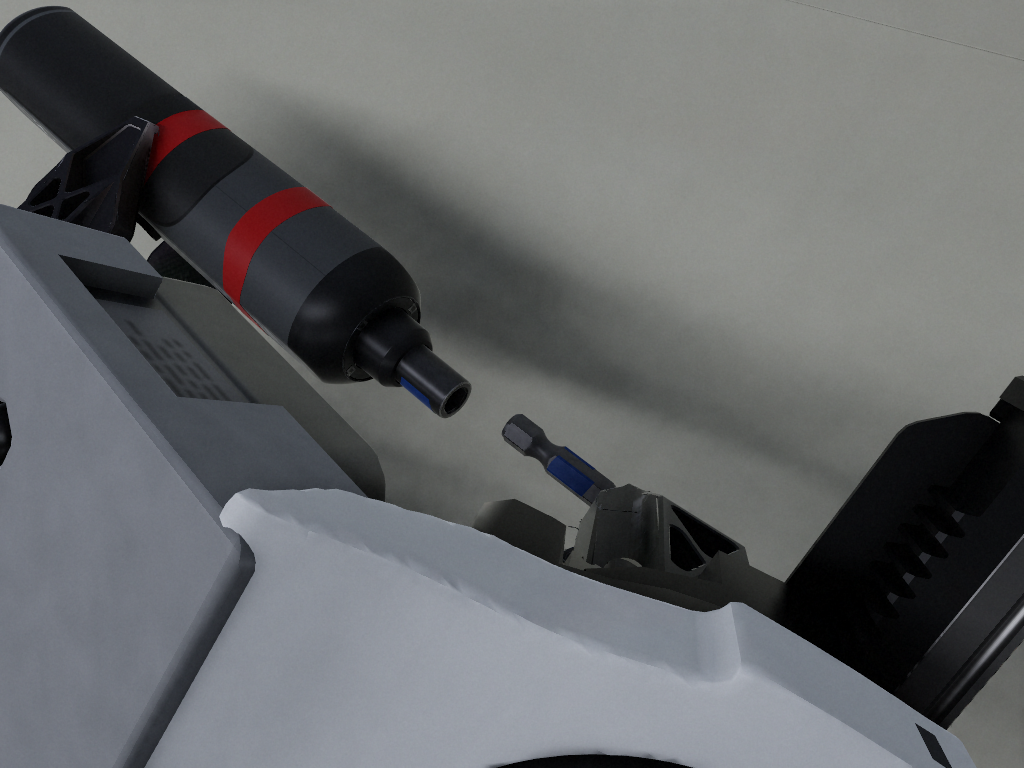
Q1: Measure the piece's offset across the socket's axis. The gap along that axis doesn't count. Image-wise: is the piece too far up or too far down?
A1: Too far up
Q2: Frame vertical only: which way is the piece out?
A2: Toward the top
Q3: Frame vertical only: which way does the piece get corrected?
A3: Toward the bottom
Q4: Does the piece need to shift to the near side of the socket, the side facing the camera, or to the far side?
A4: far
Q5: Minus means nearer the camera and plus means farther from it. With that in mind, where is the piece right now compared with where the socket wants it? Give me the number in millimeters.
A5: -3 mm
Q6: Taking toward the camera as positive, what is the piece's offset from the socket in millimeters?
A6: 3 mm
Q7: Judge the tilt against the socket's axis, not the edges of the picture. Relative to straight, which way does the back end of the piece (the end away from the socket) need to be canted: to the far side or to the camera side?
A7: Camera side
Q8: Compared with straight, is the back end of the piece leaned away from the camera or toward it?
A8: Away from the camera
